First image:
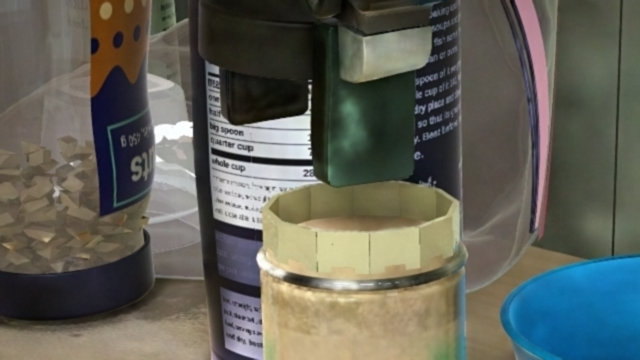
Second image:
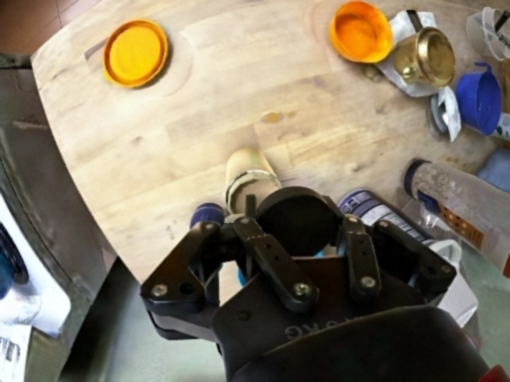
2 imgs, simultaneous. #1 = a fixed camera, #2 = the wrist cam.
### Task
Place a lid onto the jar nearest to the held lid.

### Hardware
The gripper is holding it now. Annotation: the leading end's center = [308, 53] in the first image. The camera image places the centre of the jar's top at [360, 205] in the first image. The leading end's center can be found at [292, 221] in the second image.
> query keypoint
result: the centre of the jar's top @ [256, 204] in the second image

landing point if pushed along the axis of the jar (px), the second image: [282, 200]
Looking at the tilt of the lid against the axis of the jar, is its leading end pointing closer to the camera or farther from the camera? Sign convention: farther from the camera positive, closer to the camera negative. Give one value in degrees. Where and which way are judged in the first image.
4
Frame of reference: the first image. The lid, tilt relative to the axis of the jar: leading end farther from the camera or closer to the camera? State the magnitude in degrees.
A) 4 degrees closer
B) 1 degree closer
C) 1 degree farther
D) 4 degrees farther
D
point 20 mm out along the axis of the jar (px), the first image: [359, 118]
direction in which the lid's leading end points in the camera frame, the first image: [-0.02, 0.95, 0.32]
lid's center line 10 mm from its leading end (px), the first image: [308, 11]
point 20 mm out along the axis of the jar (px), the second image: [259, 217]
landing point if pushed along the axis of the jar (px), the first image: [311, 186]
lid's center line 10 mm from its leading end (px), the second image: [295, 229]
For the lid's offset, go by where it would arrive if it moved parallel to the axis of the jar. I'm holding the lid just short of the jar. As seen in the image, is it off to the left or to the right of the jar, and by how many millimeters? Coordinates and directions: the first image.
To the left, 11.2 mm
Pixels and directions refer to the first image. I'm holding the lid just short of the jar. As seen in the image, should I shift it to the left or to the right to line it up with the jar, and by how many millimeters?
To the right, 11.2 mm
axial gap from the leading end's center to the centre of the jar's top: 31.5 mm
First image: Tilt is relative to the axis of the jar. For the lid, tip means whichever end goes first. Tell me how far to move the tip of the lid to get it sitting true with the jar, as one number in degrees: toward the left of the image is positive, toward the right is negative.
-2°
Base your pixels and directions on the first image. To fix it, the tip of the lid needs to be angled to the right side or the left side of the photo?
It needs to be angled to the right side.
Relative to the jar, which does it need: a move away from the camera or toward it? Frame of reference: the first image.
toward
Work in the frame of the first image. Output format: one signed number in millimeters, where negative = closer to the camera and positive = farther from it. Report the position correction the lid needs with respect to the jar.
-16.8
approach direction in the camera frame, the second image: [-0.10, -0.39, 0.92]
